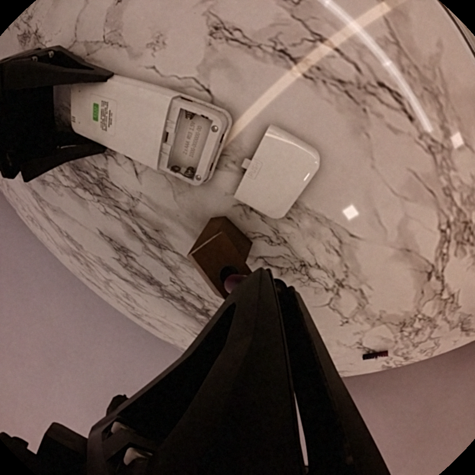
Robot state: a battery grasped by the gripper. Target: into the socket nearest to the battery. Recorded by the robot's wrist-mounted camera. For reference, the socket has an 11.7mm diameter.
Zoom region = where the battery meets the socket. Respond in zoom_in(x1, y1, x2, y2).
zoom_in(160, 230, 260, 330)
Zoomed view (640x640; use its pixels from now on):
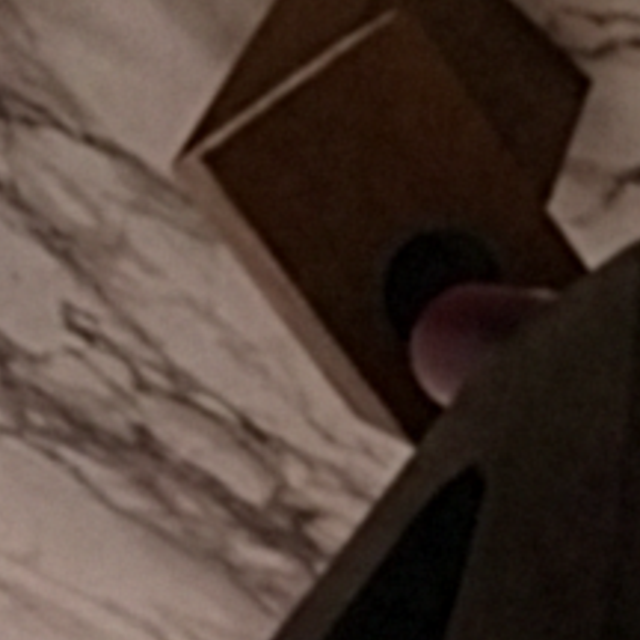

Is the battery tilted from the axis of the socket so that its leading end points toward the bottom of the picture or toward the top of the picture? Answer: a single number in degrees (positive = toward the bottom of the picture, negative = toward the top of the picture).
0

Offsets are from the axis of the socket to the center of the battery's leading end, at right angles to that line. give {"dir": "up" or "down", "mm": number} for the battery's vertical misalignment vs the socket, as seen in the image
{"dir": "down", "mm": 4.3}
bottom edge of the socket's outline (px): (433, 353)

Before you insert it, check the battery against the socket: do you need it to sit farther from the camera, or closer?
Farther

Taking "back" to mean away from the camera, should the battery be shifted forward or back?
back

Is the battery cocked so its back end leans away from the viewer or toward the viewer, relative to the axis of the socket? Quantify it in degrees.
away, 1°
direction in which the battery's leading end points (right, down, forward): [-0.35, 0.12, 0.93]
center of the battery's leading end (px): (468, 346)
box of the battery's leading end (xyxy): [407, 283, 526, 408]
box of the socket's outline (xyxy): [384, 229, 503, 354]
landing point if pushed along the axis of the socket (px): (410, 332)
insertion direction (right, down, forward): [-0.34, 0.13, 0.93]
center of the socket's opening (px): (444, 292)
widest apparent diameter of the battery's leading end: 126 px
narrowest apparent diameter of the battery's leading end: 118 px
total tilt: 1°
